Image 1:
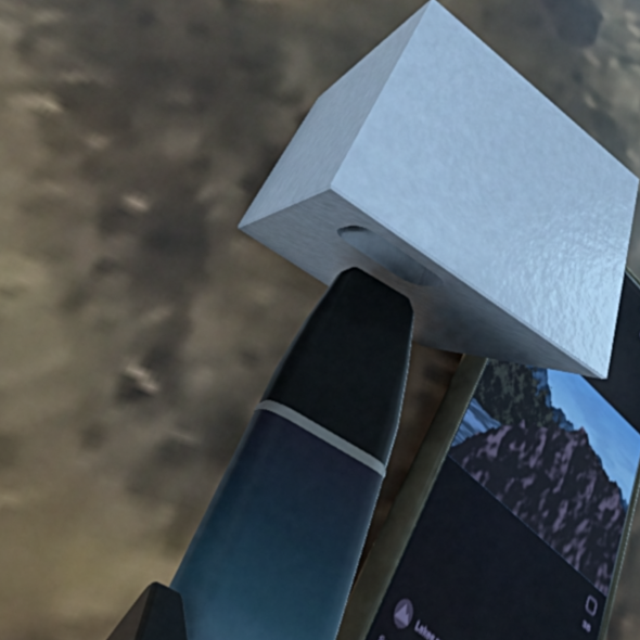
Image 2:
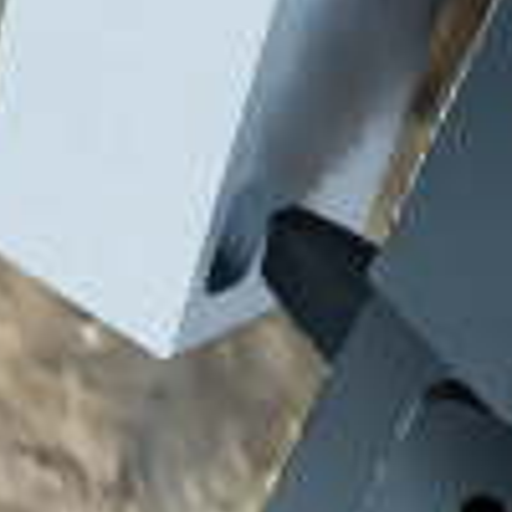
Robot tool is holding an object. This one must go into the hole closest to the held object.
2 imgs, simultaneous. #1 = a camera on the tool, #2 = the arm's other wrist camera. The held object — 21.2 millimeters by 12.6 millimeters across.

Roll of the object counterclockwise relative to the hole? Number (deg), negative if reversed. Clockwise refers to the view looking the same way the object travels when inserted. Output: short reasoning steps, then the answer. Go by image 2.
Across its leading end, its midline runs from (267, 275) to (283, 203)
Matched to the hole, that would run from (260, 277) to (290, 201)
So it's rolled about 12° counterclockwise
Final answer: 12

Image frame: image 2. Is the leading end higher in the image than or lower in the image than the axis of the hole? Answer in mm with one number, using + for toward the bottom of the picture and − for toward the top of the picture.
-2.2

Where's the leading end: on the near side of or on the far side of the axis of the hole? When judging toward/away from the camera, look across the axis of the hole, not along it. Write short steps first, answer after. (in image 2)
Image 2: leading end at (275, 239), hole at (241, 235)
Image 1: leading end at (378, 285), hole at (389, 257)
Let g be the gap along the axis, d the offset away from image 2's camera, and s the offset downward in image 2
s ≈ -2.2 mm
In image 2 it looks 5.1 mm out along the axis: 0.9 g + 0.44 d = 5.1
In image 1 it looks 0.4 mm across the axis (right is positive): -0.83 d - 0.56 s = 0.4
Solving: g = 5.2 mm, d = 1.0 mm
Final answer: far side

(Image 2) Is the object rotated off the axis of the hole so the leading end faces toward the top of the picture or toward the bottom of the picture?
up

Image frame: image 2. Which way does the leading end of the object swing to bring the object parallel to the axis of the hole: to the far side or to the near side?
near side

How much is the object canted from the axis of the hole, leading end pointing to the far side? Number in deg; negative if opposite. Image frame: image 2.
8
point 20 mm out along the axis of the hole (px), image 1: (344, 360)
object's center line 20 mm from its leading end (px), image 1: (337, 391)
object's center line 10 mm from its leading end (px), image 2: (316, 273)
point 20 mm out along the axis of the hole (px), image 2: (339, 292)
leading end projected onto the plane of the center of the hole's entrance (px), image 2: (250, 225)
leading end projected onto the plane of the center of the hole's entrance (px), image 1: (389, 261)
